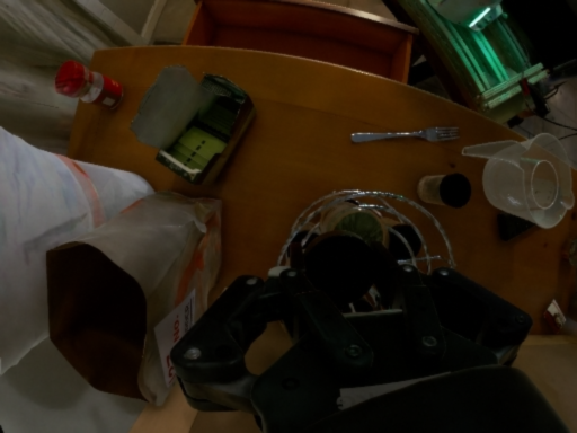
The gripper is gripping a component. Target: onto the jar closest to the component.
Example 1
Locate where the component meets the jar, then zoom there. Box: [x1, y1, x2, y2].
[270, 160, 450, 340]
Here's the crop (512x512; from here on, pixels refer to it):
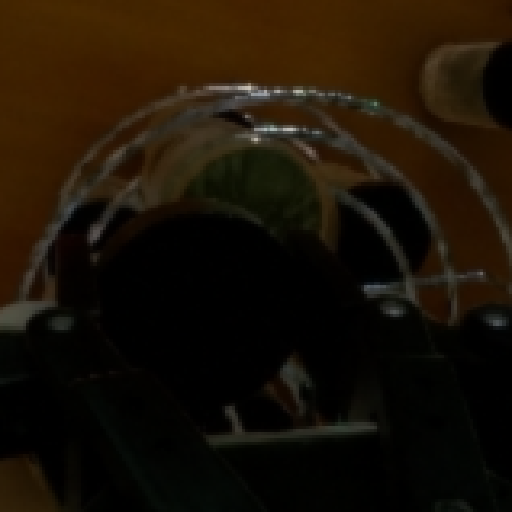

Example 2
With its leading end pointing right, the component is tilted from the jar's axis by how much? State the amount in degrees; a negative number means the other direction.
-3

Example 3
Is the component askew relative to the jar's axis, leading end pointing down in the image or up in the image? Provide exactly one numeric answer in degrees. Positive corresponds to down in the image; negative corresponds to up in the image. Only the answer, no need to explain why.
-4

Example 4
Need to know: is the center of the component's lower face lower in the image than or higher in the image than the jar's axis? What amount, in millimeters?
12.5 mm lower

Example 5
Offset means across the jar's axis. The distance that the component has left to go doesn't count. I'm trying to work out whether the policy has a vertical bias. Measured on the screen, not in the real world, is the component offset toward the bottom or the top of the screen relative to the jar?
Bottom

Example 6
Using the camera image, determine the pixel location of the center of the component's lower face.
(190, 298)

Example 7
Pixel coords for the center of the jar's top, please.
(247, 223)

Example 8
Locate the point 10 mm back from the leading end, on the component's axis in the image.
(198, 315)

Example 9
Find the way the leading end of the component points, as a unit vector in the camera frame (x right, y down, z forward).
[0.00, -0.19, 0.98]

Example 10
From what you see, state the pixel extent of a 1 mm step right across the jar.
4.0

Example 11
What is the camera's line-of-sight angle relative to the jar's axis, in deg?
16

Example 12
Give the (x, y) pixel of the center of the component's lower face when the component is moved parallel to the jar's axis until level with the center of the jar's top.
(180, 273)

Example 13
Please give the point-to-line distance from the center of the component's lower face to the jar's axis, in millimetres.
20.3
